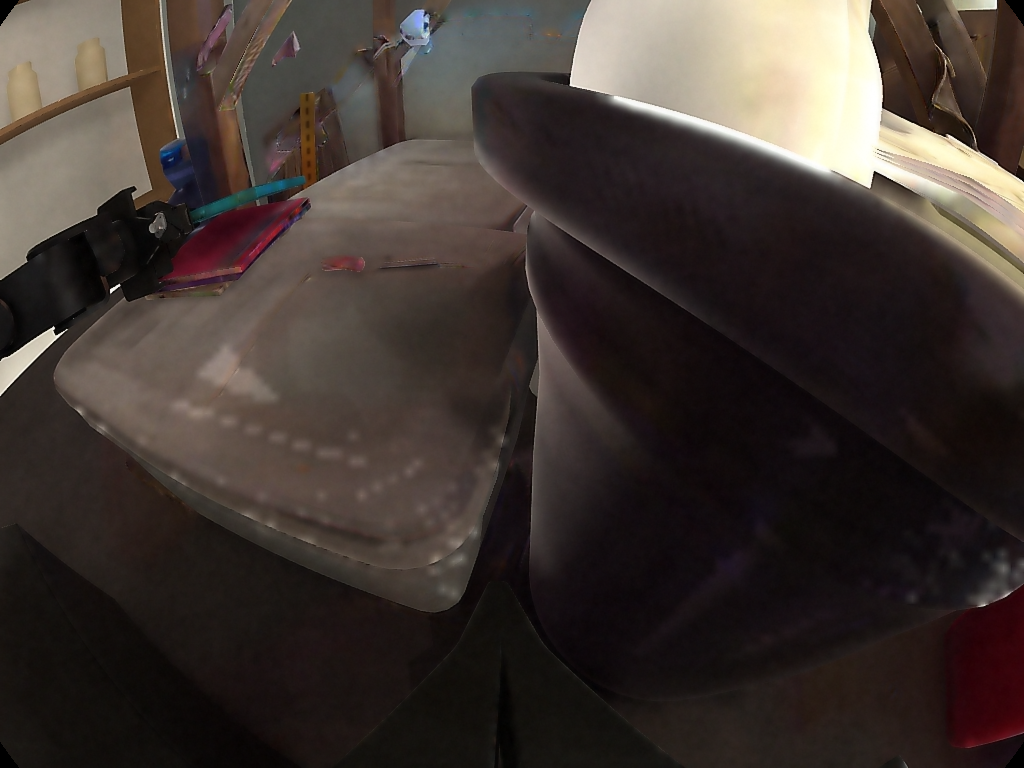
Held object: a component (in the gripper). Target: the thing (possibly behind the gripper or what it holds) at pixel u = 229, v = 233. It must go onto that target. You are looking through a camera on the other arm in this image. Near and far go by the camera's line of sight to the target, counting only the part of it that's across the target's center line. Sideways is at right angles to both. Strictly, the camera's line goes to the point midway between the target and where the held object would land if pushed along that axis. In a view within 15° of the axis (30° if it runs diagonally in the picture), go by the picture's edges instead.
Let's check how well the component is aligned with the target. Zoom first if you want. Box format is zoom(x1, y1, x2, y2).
zoom(30, 90, 330, 390)
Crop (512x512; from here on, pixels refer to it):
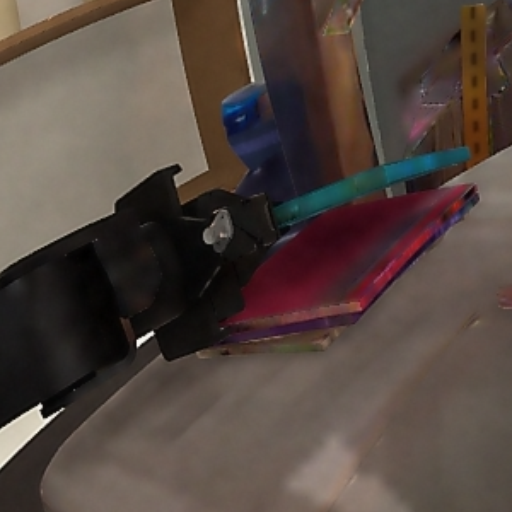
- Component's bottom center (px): [334, 206]
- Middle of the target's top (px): [339, 245]
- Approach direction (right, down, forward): [-0.04, 0.73, 0.69]
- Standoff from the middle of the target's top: 33.0 mm
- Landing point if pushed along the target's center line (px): [345, 246]

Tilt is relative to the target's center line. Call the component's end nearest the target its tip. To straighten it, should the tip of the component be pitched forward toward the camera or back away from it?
The tip should be pitched back away from the camera.

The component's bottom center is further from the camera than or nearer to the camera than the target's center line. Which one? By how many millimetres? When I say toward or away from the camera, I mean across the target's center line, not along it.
Hard to tell from this view: probably between 23.0 mm nearer and 5.0 mm nearer. I'd look again from closer, or from another side.
